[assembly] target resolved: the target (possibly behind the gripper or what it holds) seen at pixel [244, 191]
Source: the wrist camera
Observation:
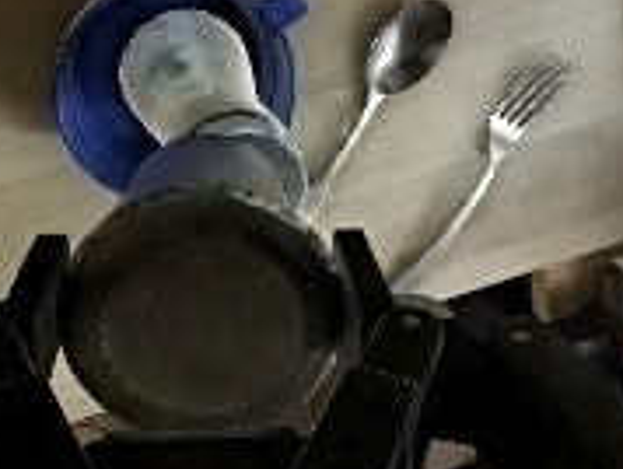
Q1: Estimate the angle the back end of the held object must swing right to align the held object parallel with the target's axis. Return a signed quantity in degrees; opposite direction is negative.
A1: 8
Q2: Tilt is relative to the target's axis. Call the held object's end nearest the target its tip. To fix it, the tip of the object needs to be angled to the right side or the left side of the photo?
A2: It needs to be angled to the left side.
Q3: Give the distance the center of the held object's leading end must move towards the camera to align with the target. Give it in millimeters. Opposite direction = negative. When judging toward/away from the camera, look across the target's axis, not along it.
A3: -5.6
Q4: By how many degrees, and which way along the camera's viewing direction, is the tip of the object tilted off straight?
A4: 6° away from the camera
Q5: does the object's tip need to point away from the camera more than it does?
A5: no
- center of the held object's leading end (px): [206, 208]
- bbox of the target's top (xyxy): [176, 128, 309, 250]
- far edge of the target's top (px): [266, 245]
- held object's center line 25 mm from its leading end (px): [204, 246]
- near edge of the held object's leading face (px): [176, 138]
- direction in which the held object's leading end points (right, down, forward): [-0.05, -0.30, 0.95]
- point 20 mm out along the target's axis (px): [258, 220]
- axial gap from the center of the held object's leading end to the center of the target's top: 10.7 mm
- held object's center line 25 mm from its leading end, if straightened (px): [220, 249]
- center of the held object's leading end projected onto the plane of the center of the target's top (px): [200, 193]
